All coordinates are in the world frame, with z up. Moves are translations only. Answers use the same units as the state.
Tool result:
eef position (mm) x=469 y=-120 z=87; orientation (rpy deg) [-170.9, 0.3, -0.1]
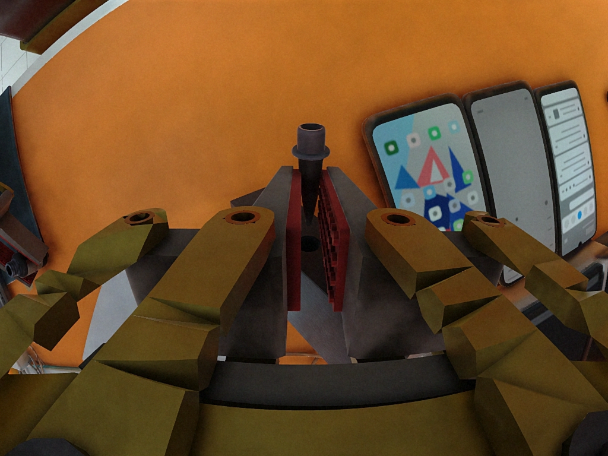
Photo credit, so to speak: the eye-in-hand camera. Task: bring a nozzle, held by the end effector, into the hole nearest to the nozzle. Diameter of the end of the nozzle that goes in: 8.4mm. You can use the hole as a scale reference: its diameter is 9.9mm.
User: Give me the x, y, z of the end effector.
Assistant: x=469 y=-120 z=87
